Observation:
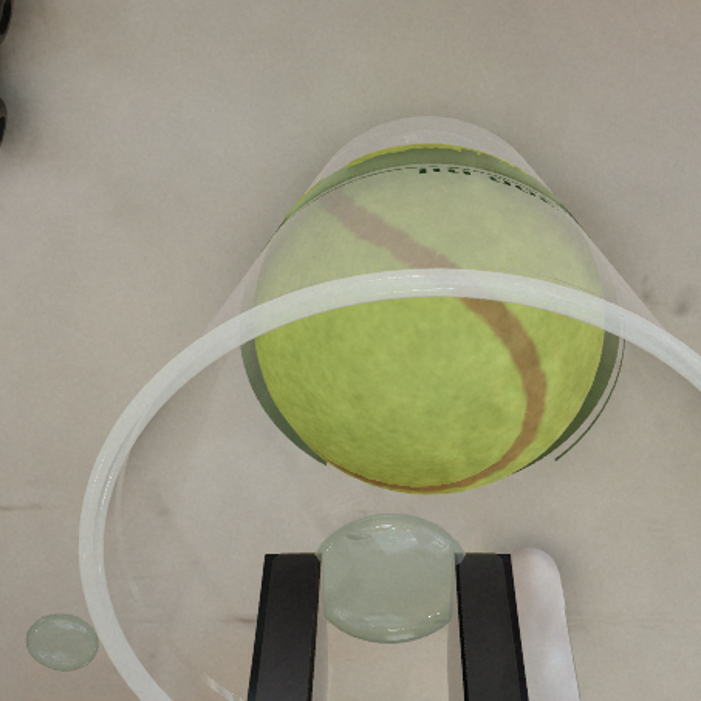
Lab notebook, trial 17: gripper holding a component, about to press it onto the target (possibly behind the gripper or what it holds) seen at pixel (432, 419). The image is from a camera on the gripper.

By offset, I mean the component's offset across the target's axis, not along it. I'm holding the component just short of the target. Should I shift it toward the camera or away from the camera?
I should shift it away from the camera.
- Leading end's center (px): [390, 563]
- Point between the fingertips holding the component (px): [389, 606]
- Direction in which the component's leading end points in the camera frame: [-0.02, -0.56, 0.83]
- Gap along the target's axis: 4.04 cm
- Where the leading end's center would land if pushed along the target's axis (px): [392, 392]
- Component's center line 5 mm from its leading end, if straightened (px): [389, 590]
